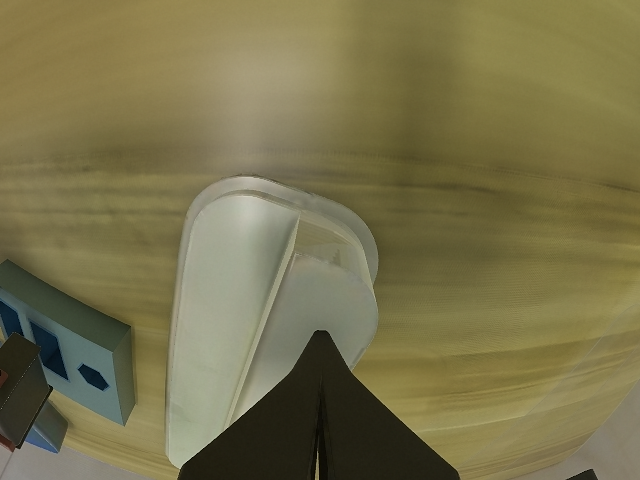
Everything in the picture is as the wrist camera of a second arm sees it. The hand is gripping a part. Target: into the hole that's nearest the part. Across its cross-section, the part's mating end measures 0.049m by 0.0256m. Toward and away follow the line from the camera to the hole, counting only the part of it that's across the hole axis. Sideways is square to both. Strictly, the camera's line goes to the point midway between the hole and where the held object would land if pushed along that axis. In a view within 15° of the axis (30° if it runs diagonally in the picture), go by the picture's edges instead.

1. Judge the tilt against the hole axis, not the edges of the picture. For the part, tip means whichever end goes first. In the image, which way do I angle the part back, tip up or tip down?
Tip down
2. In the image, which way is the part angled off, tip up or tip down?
Tip up
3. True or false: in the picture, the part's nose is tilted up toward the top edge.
True
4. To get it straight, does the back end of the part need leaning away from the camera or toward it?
Away from the camera
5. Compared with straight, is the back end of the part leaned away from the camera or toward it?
Toward the camera
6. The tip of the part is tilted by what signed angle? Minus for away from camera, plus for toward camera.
-3°
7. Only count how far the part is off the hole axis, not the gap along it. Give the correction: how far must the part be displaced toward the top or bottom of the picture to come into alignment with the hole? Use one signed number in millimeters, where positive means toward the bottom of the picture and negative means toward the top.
+4 mm
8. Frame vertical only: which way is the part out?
Toward the top
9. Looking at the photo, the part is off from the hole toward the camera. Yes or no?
No
